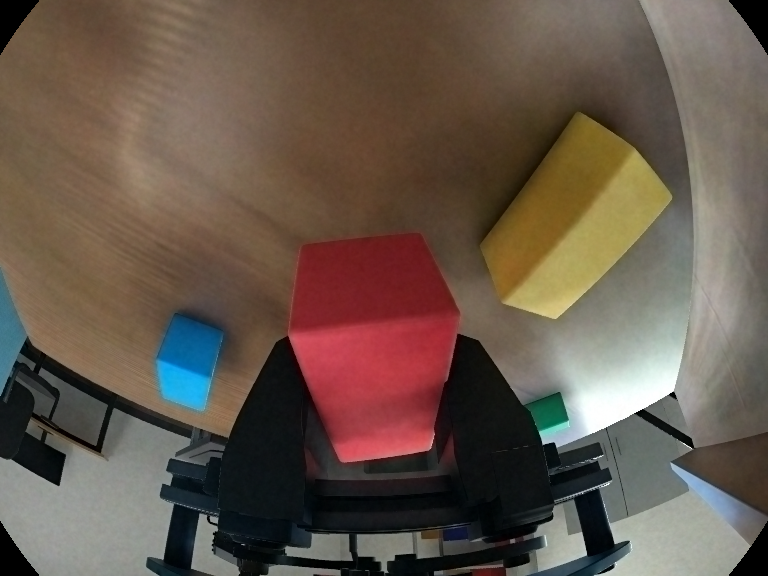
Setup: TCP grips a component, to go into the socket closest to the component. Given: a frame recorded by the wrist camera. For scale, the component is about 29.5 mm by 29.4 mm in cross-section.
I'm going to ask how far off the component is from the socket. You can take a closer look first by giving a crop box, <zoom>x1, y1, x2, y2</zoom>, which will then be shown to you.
<zoom>220, 210, 540, 530</zoom>
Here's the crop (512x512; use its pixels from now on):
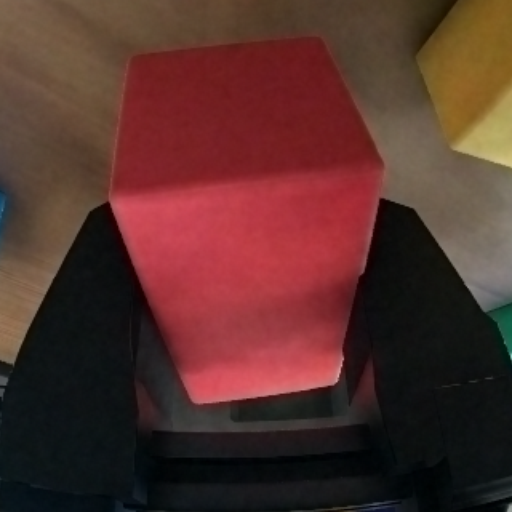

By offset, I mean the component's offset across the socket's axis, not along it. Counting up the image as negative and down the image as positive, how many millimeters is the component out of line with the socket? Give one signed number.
+0.7 mm

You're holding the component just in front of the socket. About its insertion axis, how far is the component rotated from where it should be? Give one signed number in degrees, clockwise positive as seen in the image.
-6°

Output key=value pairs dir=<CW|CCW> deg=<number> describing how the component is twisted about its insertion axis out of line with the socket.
dir=CCW deg=6

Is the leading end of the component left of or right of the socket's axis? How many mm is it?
7.3 mm left

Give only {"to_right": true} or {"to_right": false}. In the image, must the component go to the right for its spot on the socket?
{"to_right": true}

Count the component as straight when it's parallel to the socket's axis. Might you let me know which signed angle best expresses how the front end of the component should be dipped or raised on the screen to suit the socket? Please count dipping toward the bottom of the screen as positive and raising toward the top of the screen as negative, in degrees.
-8°

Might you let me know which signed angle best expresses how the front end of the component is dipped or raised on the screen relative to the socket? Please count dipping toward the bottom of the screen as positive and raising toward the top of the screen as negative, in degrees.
+8°

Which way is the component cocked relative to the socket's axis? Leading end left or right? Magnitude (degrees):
1° right

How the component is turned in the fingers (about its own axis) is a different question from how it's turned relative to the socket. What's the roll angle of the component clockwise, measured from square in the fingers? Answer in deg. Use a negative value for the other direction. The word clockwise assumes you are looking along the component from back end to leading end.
-6

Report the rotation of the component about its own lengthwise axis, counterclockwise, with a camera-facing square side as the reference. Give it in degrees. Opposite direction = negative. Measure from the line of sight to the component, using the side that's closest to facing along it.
3

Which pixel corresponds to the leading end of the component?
(255, 334)

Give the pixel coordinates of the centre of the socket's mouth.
(287, 364)

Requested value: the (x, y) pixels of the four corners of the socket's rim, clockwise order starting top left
(228, 314), (338, 309), (350, 415), (230, 422)

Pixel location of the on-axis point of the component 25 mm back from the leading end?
(249, 270)

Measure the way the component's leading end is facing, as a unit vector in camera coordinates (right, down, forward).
[0.03, 0.78, 0.63]

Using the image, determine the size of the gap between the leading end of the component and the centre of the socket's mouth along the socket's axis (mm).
28.0

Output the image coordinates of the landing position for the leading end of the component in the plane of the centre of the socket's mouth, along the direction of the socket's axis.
(259, 367)
